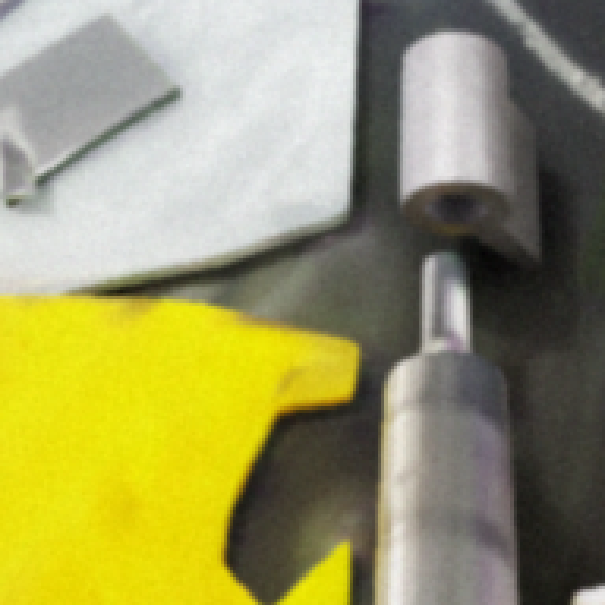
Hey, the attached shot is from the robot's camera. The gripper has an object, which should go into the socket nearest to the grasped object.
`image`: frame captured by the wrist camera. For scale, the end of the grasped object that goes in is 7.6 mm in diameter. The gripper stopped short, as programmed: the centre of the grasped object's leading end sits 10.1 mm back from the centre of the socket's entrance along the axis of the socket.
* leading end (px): (445, 263)
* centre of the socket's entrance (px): (457, 209)
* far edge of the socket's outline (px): (457, 224)
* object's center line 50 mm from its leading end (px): (447, 500)
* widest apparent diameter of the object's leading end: 42 px
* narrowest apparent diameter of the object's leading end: 27 px
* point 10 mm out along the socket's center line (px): (457, 255)
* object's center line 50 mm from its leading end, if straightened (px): (445, 530)
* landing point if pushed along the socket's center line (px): (445, 218)

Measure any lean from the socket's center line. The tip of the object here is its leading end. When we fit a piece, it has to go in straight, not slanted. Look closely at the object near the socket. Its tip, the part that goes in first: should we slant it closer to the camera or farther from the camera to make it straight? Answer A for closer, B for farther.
A

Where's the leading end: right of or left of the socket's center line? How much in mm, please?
left, 2.1 mm
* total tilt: 16 deg
